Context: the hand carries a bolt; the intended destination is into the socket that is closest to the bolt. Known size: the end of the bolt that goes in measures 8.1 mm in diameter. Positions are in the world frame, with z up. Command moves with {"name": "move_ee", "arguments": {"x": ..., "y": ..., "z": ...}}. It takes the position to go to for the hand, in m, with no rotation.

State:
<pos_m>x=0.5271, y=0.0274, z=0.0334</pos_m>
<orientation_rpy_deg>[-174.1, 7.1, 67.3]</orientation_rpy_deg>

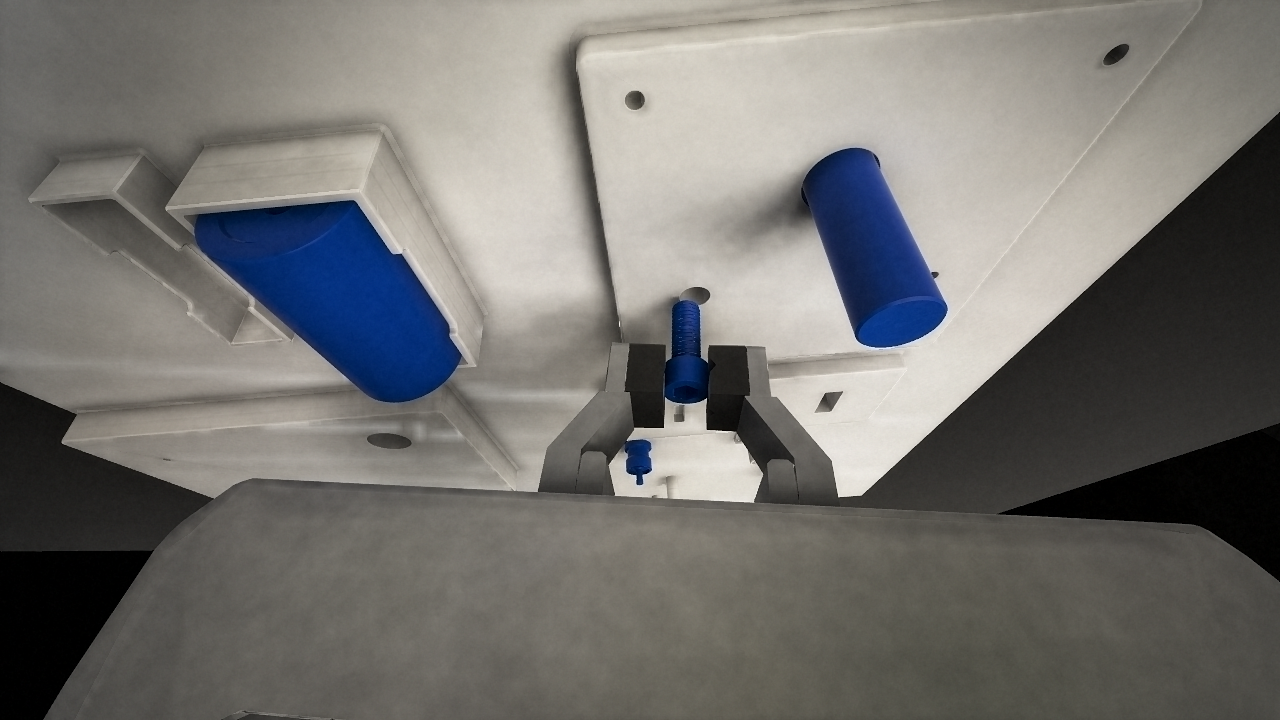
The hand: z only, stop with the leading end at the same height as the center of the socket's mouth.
{"name": "move_ee", "arguments": {"x": 0.5271, "y": 0.0274, "z": 0.0298}}

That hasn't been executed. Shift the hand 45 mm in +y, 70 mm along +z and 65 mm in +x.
{"name": "move_ee", "arguments": {"x": 0.5921, "y": 0.0724, "z": 0.1034}}
